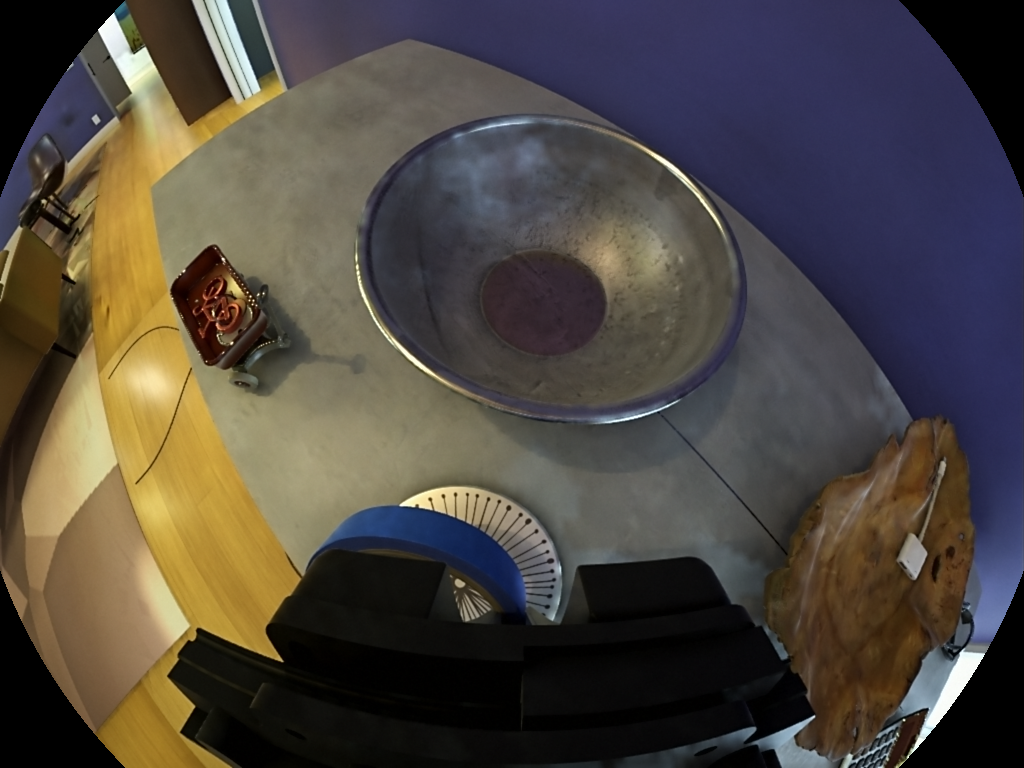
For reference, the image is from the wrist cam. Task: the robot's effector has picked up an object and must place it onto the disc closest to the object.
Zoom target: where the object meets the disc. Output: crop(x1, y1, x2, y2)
crop(190, 308, 650, 768)
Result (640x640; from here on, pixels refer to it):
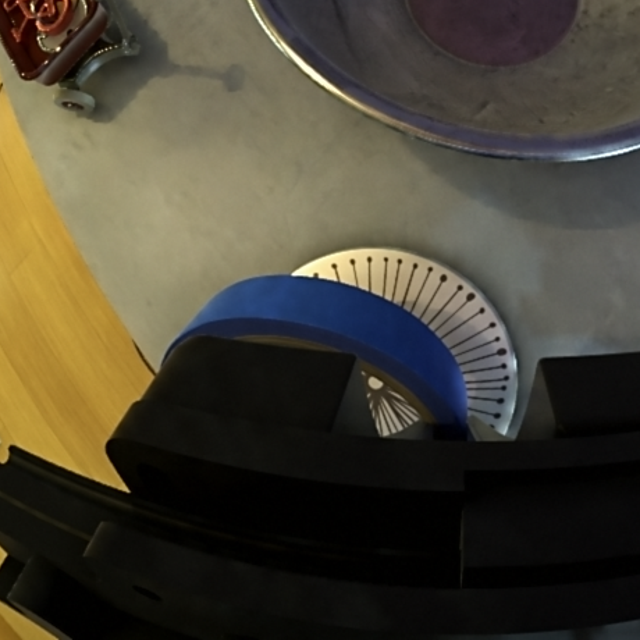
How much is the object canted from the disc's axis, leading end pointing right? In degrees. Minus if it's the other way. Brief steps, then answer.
Leading end at [319, 400]
10 mm back along its center line: [312, 420]
If it were straight, that would be at [313, 407]
The difference has a component of 2.0 px left
At about 3.2 px/mm, that's 2.0 / 3.2 = 0.6 mm
Its tail end leans asin(0.6 / 10) = 3° that way, so its leading end points right
=> 3
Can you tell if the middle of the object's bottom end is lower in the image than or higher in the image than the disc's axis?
lower
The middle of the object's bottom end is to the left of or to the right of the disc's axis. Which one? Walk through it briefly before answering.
Leading end at [319, 400], disc at [375, 382]
Gap along the axis ≈ 25.0 mm
Pushed straight on, it lands at [332, 386]
Its miss has a component of 43.4 px left
Scale that way ≈ 2.7 px/mm
Offset = 43.4 / 2.7 = 16.1 mm
=> left
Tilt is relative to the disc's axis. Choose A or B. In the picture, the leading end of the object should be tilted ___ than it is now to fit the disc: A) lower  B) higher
A
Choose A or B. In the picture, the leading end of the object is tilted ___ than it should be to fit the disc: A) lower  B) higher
B
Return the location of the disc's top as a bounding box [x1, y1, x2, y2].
[240, 246, 516, 506]
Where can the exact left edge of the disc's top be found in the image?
[239, 371]
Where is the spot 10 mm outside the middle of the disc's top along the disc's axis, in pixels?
[373, 387]
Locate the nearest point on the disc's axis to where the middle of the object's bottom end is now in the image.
[369, 396]
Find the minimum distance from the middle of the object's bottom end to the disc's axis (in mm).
16.2
